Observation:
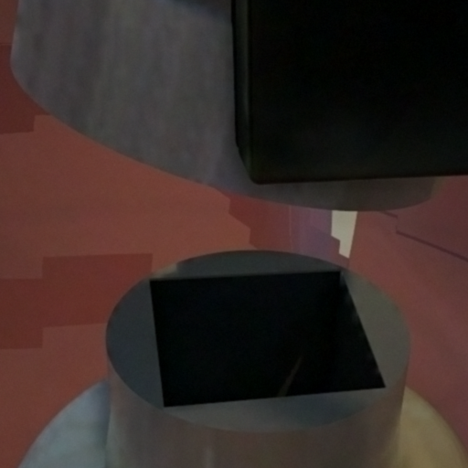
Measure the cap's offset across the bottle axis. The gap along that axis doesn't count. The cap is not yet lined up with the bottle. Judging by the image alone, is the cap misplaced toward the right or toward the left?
Toward the left
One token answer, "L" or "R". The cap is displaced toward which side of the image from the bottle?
L
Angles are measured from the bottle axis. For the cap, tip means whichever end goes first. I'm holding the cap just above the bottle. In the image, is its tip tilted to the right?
No
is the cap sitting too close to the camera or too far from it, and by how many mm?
too far from the camera, 1.9 mm
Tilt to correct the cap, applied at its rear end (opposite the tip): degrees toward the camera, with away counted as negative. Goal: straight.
6°
